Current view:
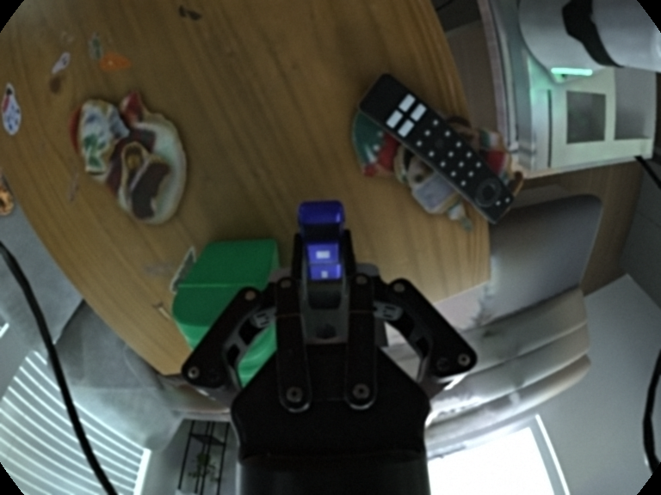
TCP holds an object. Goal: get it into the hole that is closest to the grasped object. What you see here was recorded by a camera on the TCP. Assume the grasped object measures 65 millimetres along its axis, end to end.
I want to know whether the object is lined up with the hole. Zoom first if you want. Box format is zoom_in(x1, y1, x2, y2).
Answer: zoom_in(230, 160, 420, 350)
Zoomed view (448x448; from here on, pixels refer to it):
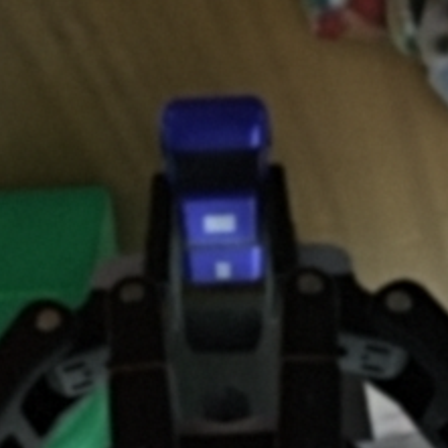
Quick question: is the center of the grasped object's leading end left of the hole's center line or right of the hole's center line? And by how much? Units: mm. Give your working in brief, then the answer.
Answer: Leading end at [223, 274], hole at [222, 330]
Gap along the axis ≈ 34.8 mm
Pushed straight in, it lands at [225, 337]
Its miss has a component of 2.4 px right
Scale that way ≈ 2.87 px/mm
Offset = 2.4 / 2.87 = 0.8 mm
Answer: Right, 0.8 mm
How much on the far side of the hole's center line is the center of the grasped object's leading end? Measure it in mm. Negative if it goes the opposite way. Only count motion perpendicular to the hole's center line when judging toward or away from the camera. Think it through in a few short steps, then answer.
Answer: Leading end at [223, 274], hole at [222, 330]
Gap along the axis ≈ 34.8 mm
Pushed straight in, it lands at [225, 337]
Its miss has a component of 6.6 px toward the camera
Scale that way ≈ 2.38 px/mm
Offset = 6.6 / 2.38 = 2.8 mm
Answer: -2.8
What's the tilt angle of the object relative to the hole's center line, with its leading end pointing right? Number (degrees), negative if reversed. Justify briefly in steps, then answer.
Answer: Leading end at [223, 274]
50 mm back along its center line: [216, 149]
If it were straight, that would be at [221, 149]
The difference has a component of 4.8 px left
At about 4.01 px/mm, that's 4.8 / 4.01 = 1.2 mm
Its tail end leans asin(1.2 / 50) = 1° that way, so its leading end points right
Answer: 1
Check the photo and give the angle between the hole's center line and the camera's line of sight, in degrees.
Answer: 34°
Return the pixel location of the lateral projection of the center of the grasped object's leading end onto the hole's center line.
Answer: [220, 267]
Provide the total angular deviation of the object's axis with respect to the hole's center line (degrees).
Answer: 1°
